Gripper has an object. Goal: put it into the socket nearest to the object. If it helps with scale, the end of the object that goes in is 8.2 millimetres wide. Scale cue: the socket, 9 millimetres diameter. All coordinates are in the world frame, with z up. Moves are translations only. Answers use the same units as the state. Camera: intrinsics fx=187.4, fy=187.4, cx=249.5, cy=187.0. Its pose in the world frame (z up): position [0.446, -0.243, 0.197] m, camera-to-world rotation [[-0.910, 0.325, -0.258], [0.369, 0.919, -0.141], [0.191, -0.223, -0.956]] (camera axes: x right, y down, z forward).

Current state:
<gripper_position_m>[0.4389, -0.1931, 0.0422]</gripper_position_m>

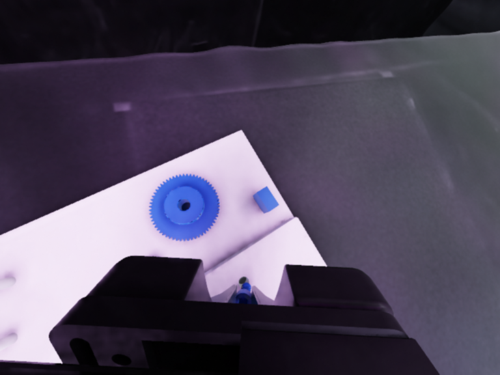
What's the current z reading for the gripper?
0.0422 m

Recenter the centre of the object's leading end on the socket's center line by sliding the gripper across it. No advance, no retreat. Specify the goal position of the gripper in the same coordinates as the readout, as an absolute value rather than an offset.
[0.4393, -0.1969, 0.0422]
